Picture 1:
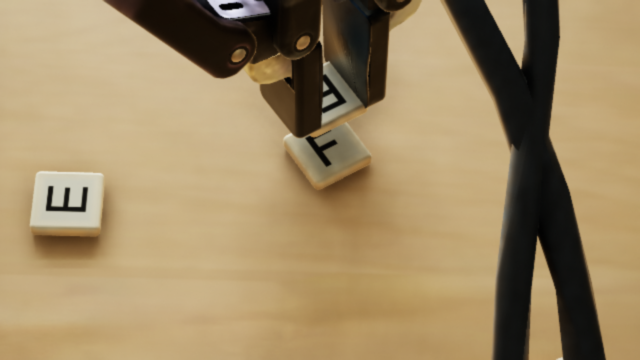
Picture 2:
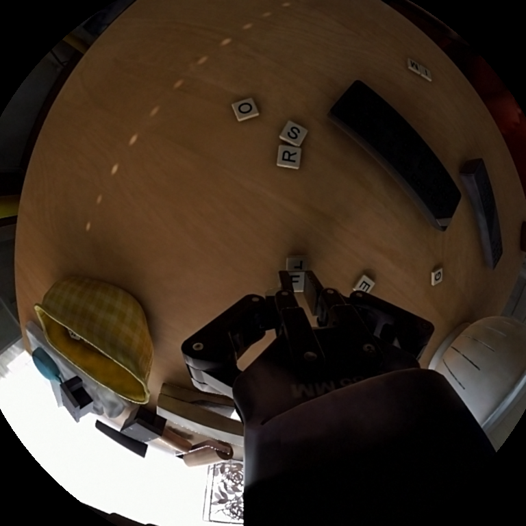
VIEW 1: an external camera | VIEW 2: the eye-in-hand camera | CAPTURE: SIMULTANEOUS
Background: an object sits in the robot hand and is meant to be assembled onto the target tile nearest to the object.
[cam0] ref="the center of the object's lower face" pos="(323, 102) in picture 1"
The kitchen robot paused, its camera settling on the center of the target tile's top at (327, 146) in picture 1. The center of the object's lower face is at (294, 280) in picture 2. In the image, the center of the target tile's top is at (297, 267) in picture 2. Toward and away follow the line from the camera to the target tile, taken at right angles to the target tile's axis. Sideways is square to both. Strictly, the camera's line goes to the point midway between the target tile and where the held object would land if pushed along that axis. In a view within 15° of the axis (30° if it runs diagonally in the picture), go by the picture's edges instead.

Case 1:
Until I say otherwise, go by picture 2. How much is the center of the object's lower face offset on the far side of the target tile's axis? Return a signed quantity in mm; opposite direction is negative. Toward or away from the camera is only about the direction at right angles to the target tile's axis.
+5.9
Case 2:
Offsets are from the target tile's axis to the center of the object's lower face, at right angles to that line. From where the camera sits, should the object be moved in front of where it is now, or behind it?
in front
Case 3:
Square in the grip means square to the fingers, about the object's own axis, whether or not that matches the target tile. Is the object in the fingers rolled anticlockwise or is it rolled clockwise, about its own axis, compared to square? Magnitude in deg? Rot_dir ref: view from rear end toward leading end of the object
0 degrees
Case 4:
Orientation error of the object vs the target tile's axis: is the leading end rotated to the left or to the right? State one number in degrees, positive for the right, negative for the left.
0
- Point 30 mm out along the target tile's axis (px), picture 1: (333, 83)
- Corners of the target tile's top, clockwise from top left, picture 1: (281, 136), (337, 108), (374, 156), (317, 185)
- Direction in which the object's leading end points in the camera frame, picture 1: [-0.04, 0.54, 0.84]
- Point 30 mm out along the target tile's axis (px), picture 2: (305, 278)
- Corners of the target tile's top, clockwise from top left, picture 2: (287, 256), (308, 256), (307, 277), (286, 277)
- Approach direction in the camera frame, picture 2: [-0.04, -0.27, 0.96]
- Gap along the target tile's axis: 7.0 mm
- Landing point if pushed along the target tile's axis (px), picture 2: (292, 277)
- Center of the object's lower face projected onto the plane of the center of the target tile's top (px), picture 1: (322, 116)
